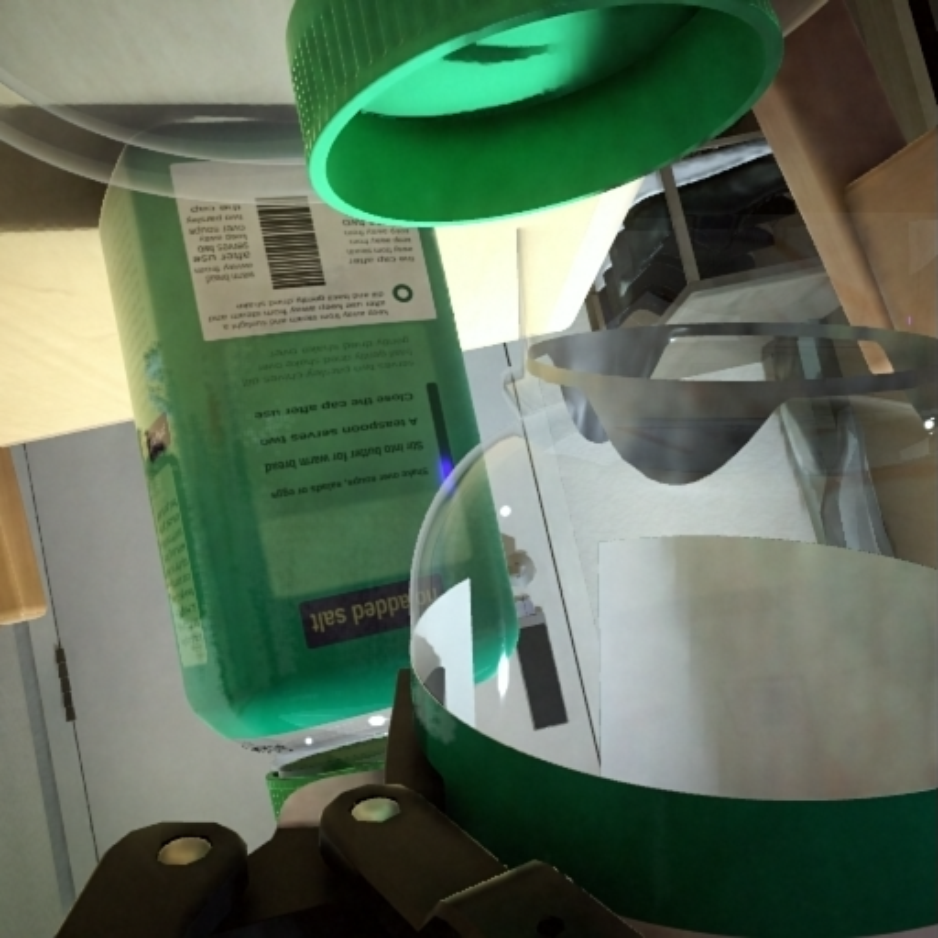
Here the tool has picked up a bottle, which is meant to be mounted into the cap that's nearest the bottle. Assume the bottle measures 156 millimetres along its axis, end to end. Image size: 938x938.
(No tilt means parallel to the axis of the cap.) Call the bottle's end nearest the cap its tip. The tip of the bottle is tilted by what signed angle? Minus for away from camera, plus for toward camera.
+17.9°
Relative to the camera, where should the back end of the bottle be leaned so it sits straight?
Toward the camera
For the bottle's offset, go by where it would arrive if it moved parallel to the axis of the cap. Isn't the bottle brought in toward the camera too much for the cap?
Yes
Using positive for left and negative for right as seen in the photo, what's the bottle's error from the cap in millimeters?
-19.4 mm
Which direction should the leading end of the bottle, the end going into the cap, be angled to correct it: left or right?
left
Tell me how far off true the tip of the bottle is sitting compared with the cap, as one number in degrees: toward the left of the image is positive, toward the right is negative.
-13.9°
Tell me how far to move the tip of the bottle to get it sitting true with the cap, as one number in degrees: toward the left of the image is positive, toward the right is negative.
13.9°
